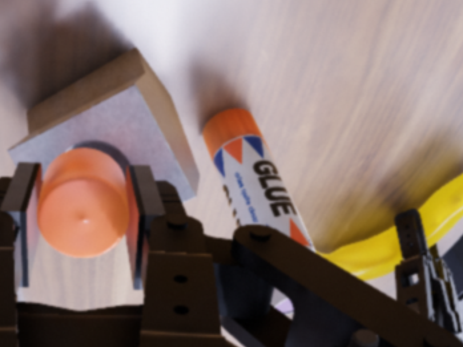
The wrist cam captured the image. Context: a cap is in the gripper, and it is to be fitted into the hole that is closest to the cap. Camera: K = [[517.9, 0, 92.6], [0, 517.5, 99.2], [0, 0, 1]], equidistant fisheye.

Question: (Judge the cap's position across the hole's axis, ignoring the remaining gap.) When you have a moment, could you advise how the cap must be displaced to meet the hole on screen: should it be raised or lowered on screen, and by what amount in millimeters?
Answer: Lowered, 2.1 mm

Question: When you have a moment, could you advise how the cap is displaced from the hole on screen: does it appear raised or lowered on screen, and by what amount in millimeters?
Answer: Raised, 2.1 mm

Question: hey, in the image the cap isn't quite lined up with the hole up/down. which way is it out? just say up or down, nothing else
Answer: up

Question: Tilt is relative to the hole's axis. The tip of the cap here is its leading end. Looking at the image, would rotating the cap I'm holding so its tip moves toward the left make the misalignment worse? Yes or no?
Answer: Yes
